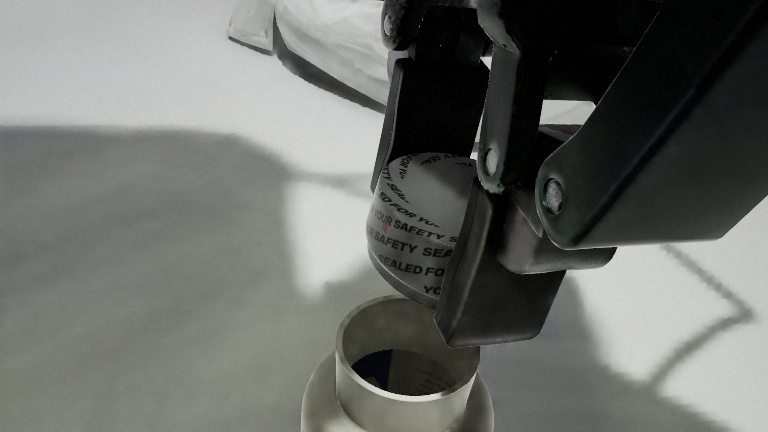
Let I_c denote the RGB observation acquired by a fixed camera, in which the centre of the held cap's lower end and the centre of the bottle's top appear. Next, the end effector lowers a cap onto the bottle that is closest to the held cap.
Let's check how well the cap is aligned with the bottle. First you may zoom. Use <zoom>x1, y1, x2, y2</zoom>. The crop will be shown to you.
<zoom>270, 132, 570, 432</zoom>
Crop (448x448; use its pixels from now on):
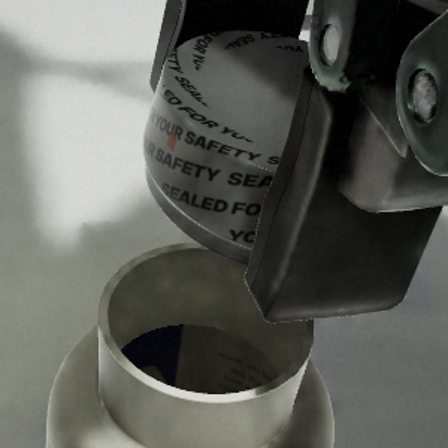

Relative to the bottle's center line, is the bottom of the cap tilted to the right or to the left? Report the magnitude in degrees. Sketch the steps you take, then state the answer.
Bottom at (262, 193)
10 mm back along its center line: (280, 140)
If it were straight, that would be at (271, 141)
The difference has a component of 9.2 px to the right
At about 6.78 px/mm, that's 9.2 / 6.78 = 1.4 mm
Its upper end leans asin(1.4 / 10) = 8° that way, so its bottom points to the left
So: Left, 8°

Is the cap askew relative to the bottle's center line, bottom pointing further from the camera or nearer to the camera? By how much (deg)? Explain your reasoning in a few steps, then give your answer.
If it were straight, the cap would be seen about 51° from end-on
It's seen about 55° from end-on
Its upper end leans 55 - 51 = 4° further from the camera, so its bottom points nearer to the camera
So: Nearer, 4°

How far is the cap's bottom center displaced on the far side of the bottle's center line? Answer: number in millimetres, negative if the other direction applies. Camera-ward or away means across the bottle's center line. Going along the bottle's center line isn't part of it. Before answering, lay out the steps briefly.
Bottom at (262, 193), bottle at (206, 315)
Gap along the axis ≈ 14.0 mm
Pushed straight on, it lands at (249, 260)
Its miss has a component of 61.6 px further from the camera
Scale that way ≈ 4.46 px/mm
Offset = 61.6 / 4.46 = 13.8 mm
So: 13.8

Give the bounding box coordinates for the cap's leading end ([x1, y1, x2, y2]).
[144, 122, 377, 276]

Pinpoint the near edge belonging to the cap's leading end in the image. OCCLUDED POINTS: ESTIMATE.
(251, 269)

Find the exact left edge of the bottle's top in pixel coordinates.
(99, 295)

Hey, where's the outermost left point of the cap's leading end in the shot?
(145, 159)

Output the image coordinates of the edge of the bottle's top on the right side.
(315, 335)

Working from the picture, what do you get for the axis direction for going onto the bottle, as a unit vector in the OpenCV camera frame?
[-0.09, 0.80, 0.59]

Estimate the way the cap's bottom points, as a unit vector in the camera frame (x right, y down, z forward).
[-0.23, 0.81, 0.54]

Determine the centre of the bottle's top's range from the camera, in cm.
17.6 cm
